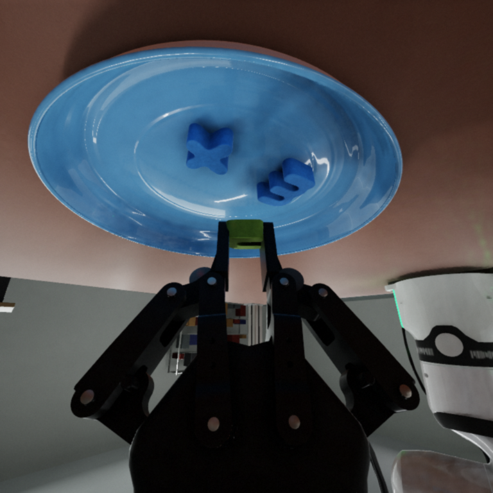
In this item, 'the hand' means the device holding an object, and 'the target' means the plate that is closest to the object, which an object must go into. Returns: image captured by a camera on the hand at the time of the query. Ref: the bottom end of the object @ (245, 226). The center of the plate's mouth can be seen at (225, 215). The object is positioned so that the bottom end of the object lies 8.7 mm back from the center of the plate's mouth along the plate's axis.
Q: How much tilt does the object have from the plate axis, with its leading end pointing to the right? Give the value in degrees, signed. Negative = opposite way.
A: 0
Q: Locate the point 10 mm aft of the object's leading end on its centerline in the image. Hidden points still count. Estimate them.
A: (245, 241)
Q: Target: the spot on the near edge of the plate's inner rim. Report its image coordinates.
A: (217, 59)
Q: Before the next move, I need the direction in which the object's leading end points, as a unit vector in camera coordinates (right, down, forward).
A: [0.01, -0.95, 0.31]
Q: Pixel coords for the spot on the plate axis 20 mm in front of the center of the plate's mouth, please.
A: (224, 243)
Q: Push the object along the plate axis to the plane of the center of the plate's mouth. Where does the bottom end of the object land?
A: (245, 214)
